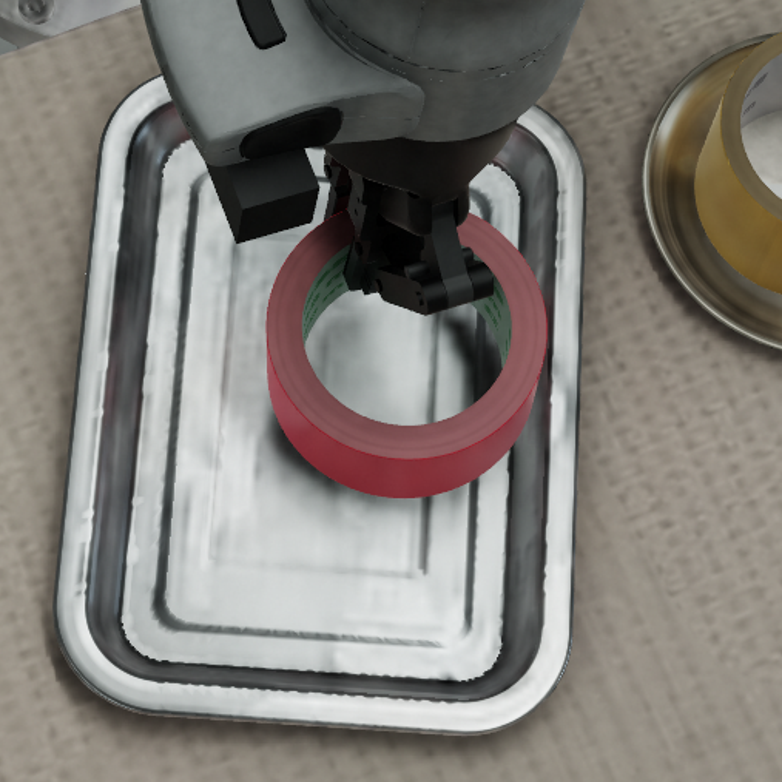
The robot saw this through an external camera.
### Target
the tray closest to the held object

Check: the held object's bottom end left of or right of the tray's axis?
right
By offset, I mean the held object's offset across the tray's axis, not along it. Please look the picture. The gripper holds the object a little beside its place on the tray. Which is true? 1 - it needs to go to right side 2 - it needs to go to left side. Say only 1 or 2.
2
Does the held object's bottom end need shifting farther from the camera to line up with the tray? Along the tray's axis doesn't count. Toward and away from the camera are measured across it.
no
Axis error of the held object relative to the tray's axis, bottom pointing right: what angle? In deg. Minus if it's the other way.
1
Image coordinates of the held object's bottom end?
(402, 370)
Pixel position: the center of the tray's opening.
(329, 385)
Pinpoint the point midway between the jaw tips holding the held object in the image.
(364, 244)
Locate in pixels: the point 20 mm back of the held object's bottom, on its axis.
(404, 351)
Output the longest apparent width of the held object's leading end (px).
269
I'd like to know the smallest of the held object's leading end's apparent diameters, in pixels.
251
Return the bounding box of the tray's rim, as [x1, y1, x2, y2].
[79, 87, 558, 705]
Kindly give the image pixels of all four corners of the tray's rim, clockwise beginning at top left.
(136, 87), (558, 121), (537, 705), (79, 675)
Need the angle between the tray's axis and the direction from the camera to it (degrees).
21
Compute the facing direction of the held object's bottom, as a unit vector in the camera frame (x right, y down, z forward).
[-0.05, 0.32, 0.95]
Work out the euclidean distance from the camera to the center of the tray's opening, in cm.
100.2 cm
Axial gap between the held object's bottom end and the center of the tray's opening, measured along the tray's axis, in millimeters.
2.6 mm
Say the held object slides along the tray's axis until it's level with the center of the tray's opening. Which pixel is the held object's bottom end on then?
(401, 372)
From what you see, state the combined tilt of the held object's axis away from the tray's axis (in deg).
2
